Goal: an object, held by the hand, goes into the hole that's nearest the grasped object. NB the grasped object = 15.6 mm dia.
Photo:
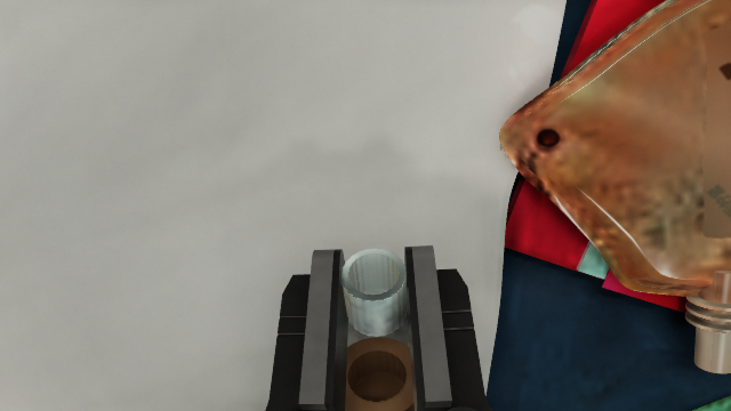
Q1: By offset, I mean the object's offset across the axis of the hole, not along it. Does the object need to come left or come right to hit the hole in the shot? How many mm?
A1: Left, 1.8 mm
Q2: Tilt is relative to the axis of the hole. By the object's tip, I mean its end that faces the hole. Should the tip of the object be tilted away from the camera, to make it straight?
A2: No
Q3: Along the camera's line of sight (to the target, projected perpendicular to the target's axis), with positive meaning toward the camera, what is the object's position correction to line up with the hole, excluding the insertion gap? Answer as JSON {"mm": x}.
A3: {"mm": 4.3}
